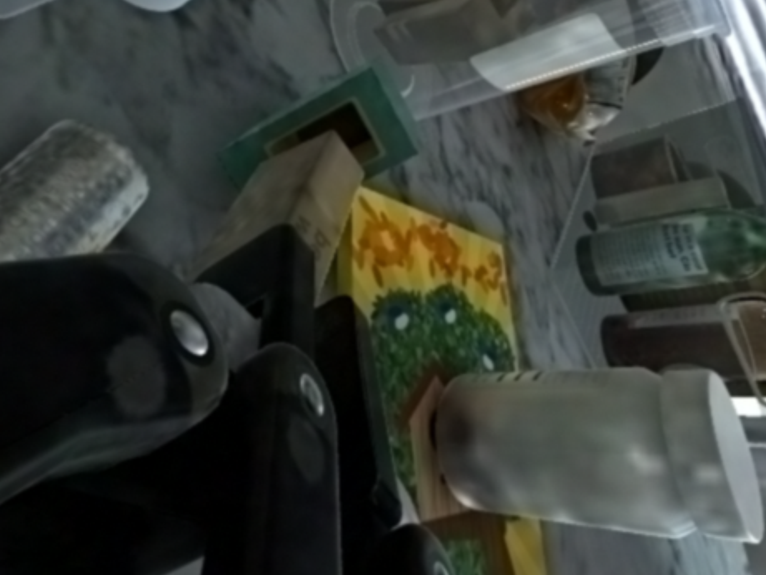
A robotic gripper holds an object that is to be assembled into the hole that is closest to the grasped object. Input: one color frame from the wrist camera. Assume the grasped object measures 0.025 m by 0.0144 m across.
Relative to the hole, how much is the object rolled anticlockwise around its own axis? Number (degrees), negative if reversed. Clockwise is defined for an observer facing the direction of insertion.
1
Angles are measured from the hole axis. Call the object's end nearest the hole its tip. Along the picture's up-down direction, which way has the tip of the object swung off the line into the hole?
Upward
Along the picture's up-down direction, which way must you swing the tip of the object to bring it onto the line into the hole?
Downward
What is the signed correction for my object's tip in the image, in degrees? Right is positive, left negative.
-8°
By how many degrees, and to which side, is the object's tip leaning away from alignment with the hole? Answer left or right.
8 degrees, right
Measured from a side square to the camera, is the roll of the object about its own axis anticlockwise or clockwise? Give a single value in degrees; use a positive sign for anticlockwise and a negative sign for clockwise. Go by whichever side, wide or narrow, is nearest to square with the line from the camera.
-32
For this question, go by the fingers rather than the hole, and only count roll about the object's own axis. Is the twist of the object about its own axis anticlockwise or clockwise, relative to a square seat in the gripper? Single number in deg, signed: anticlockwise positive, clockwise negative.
0
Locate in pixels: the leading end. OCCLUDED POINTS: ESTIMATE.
(311, 167)
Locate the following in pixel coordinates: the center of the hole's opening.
(323, 150)
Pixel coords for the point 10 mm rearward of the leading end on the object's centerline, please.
(298, 191)
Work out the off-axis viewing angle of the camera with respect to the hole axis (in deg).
17
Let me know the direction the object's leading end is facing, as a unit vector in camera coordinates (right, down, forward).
[0.27, -0.57, 0.78]
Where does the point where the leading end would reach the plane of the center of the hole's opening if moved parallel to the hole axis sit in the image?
(320, 153)
